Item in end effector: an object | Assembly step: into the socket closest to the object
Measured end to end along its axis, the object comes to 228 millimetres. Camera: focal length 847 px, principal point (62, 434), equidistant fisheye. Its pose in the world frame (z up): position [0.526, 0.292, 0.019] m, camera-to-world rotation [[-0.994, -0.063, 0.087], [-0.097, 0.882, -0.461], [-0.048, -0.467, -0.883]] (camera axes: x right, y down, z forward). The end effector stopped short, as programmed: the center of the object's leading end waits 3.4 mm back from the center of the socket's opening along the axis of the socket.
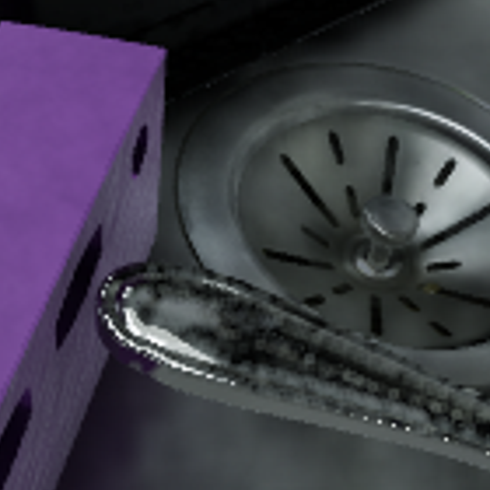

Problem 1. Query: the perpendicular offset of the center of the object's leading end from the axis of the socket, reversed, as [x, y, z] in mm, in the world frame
[-0.2, -0.7, 0.6]

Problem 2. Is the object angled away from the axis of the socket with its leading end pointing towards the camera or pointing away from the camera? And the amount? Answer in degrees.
Away, 1°

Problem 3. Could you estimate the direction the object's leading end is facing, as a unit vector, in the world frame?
[0.95, -0.30, 0.02]

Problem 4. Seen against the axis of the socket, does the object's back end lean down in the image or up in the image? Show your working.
Leading end at (98, 296)
50 mm back along its center line: (398, 399)
If it were straight, that would be at (402, 382)
The difference has a component of 18.1 px down in the image
At about 6.44 px/mm, that's 18.1 / 6.44 = 2.8 mm
Its back end leans asin(2.8 / 50) = 3° that way, so its leading end points up in the image
Answer: Down
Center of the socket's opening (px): (80, 285)
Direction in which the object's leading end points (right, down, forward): [-0.92, -0.33, 0.21]
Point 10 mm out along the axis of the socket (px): (139, 300)
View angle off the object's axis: 77°
